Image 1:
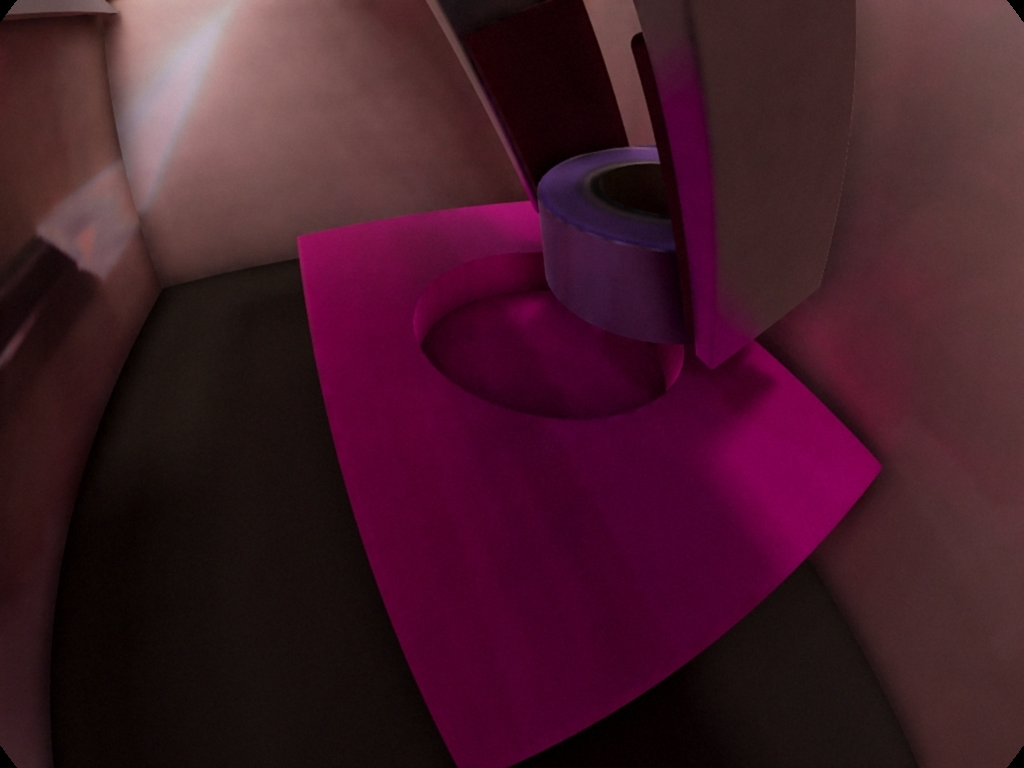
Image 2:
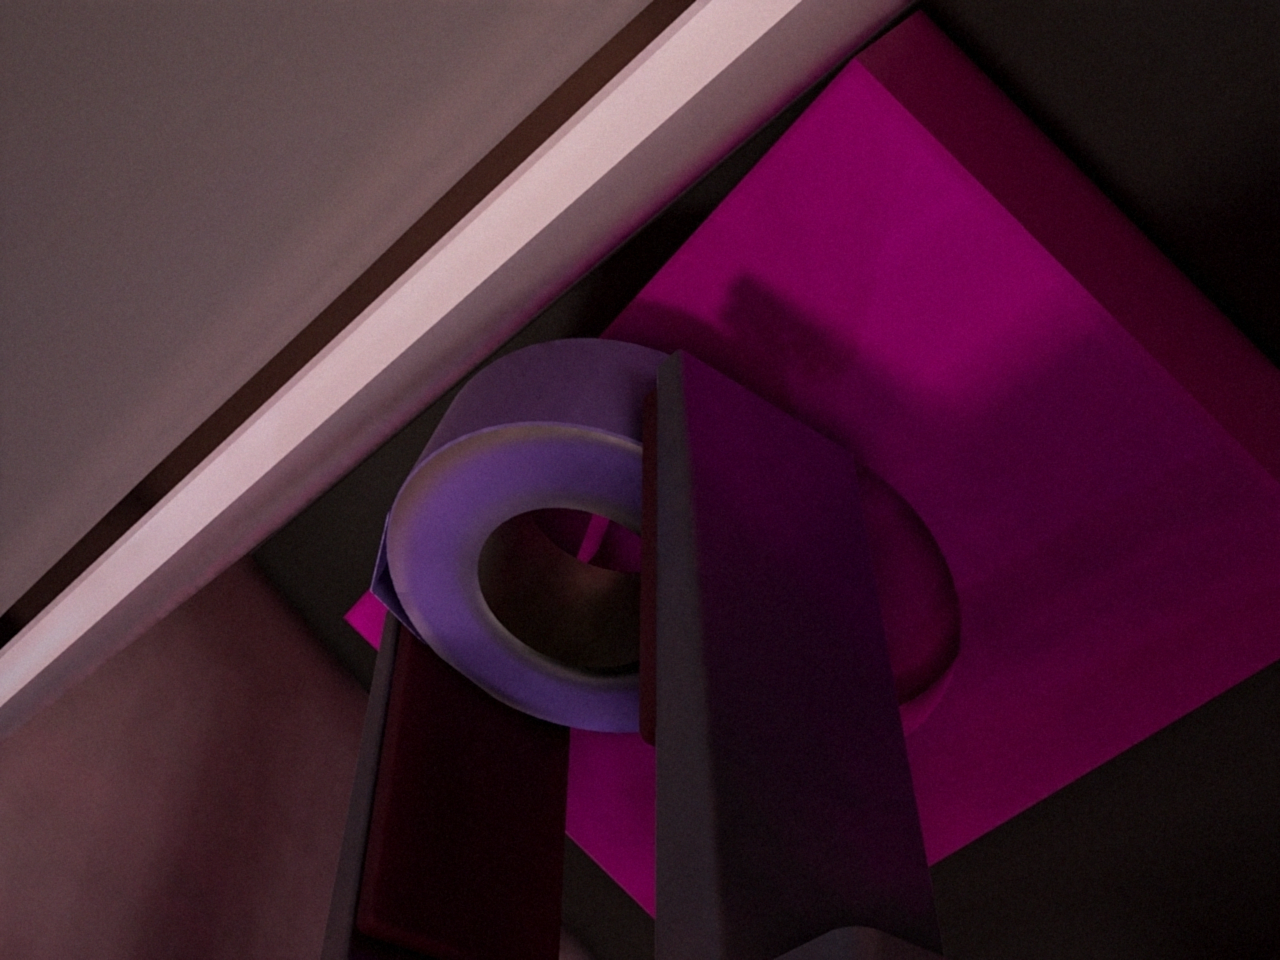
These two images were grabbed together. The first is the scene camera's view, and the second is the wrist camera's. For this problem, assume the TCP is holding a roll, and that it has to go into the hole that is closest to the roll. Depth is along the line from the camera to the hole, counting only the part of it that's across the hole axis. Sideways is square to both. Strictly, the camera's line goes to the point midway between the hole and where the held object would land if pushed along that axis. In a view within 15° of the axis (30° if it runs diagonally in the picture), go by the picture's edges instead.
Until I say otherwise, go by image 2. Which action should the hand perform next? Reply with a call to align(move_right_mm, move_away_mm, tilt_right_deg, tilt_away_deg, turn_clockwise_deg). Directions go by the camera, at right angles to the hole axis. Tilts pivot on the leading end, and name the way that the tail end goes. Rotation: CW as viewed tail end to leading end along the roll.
align(22.1, 4.1, -13, -3, 0)
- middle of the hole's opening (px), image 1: (554, 310)
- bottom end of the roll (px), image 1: (658, 262)
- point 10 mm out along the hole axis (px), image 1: (562, 261)
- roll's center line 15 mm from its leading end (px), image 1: (663, 192)
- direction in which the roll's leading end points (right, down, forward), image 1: [0.13, 0.65, 0.75]
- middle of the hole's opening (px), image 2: (751, 602)
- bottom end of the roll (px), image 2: (601, 498)
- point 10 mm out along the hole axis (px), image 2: (724, 644)
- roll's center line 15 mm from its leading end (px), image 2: (568, 579)
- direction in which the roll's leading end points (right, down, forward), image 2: [0.23, -0.59, 0.78]
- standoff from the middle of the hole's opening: 7.6 mm
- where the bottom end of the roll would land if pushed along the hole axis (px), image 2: (626, 470)
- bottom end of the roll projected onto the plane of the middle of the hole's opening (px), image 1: (648, 294)

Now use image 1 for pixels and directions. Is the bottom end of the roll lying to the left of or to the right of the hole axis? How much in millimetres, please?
right, 16.7 mm

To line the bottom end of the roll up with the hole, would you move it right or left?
left

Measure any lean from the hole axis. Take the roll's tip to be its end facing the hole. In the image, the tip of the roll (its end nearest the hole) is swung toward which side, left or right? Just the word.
right
